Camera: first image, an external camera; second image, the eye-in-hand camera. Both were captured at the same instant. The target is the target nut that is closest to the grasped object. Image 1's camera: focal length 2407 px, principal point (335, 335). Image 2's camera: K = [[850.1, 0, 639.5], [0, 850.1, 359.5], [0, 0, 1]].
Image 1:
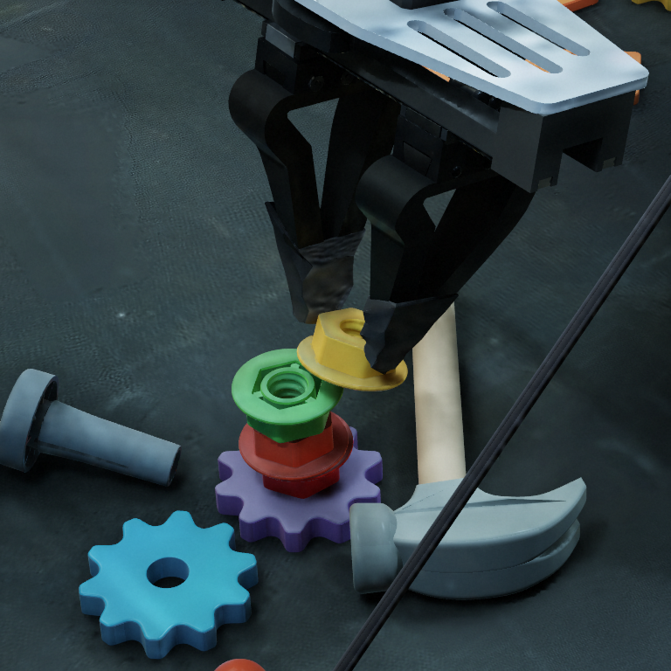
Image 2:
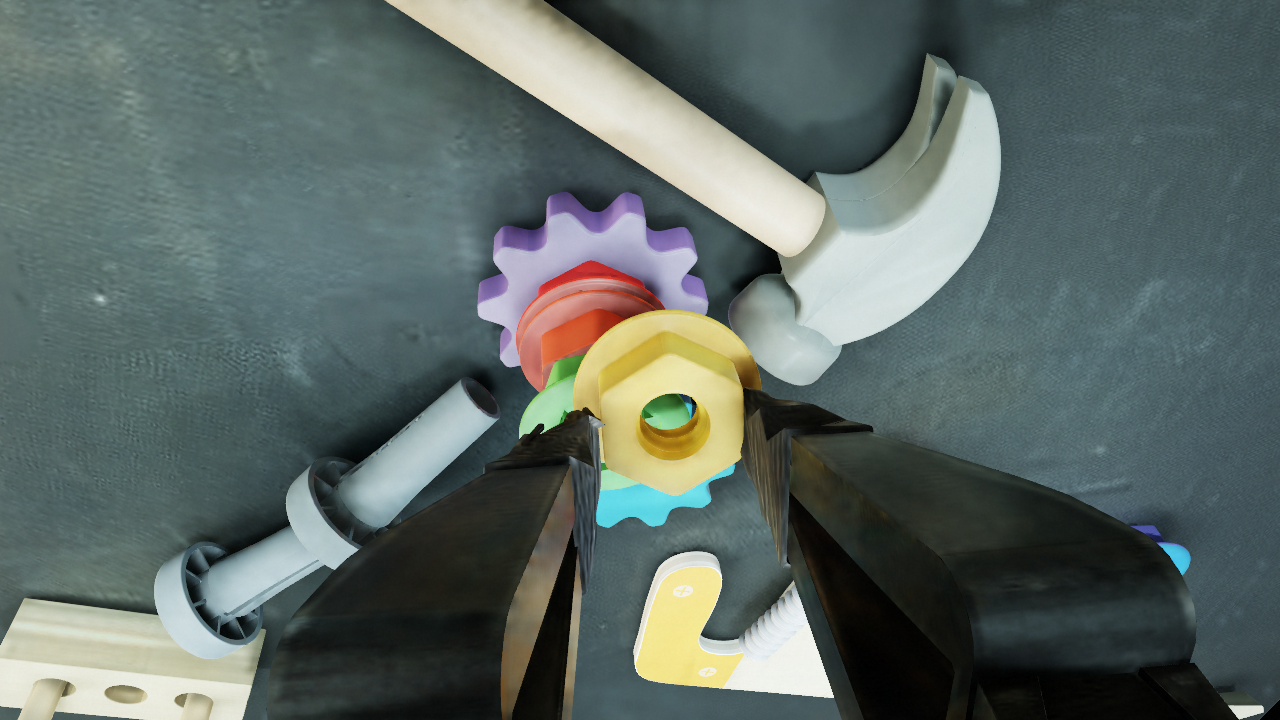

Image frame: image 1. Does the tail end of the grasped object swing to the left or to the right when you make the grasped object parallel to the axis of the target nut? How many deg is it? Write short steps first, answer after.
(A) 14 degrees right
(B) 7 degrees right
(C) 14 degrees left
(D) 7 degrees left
Leading end at (351, 364)
10 mm back along its center line: (358, 335)
If it were straight, that would be at (350, 339)
The difference has a component of 8.2 px to the right
At about 3.3 px/mm, that's 8.2 / 3.3 = 2.5 mm
Its tail end leans asin(2.5 / 10) = 14° that way, so its leading end points to the left
Final answer: C

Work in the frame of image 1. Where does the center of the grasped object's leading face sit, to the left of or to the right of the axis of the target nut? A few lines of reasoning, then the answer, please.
Leading end at (351, 364), target nut at (287, 383)
Gap along the axis ≈ 6.6 mm
Pushed straight on, it lands at (352, 380)
Its miss has a component of 64.9 px to the right
Scale that way ≈ 3.26 px/mm
Offset = 64.9 / 3.26 = 19.9 mm
Final answer: right

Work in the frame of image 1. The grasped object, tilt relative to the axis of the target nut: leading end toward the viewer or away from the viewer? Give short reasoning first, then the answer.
If it were straight, the grasped object would be seen about 49° from end-on
It's seen about 63° from end-on
Its tail end leans 63 - 49 = 14° away from the viewer, so its leading end points toward the viewer
Final answer: toward

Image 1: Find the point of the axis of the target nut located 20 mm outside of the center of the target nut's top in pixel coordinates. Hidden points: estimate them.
(284, 334)

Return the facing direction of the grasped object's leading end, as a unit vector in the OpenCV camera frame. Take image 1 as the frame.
[-0.20, 0.87, 0.44]

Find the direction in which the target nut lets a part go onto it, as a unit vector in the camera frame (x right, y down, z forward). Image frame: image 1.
[0.04, 0.76, 0.65]

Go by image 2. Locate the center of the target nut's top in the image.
(606, 436)

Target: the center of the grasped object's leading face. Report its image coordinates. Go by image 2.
(667, 396)

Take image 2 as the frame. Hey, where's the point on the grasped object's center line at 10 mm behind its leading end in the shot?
(671, 421)

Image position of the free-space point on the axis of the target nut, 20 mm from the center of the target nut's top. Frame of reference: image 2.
(613, 516)

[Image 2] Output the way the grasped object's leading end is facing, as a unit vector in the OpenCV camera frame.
[-0.05, -0.38, 0.92]

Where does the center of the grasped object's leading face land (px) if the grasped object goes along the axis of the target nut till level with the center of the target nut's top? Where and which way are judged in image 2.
(663, 372)

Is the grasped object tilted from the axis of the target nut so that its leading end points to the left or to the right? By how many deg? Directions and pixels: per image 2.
right, 1 degree
